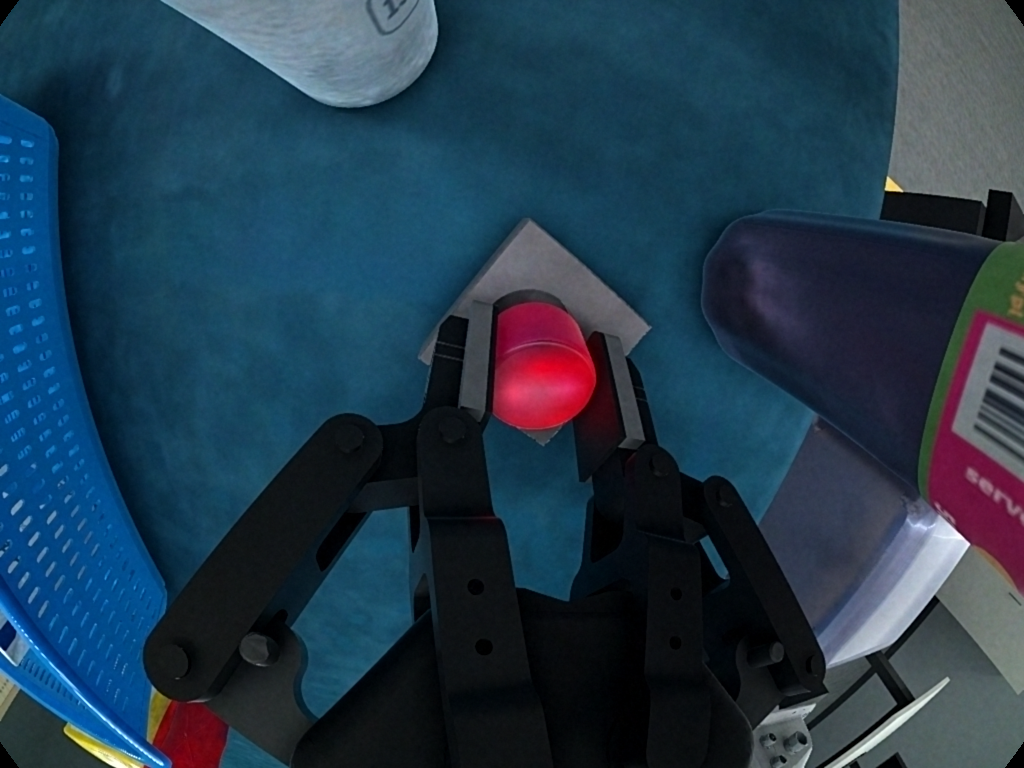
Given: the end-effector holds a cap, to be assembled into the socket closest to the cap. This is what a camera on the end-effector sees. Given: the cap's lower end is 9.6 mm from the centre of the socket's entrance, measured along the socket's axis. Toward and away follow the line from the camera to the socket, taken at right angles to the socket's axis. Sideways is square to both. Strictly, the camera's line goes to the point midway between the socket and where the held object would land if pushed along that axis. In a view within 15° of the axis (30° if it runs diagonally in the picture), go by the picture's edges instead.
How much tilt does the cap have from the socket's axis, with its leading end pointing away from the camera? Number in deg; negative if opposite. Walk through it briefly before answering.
Leading end at (531, 348)
10 mm back along its center line: (535, 368)
If it were straight, that would be at (536, 359)
The difference has a component of 8.3 px away from the camera
At about 3.47 px/mm, that's 8.3 / 3.47 = 2.4 mm
Its back end leans asin(2.4 / 10) = 14° that way, so its leading end points towards the camera
Answer: -14
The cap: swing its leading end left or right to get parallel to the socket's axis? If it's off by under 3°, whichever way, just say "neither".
Left
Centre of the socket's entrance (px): (528, 339)
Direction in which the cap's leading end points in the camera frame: [-0.07, -0.61, 0.79]
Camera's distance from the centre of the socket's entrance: 13.4 cm
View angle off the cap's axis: 33°
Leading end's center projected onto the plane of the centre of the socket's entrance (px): (527, 339)
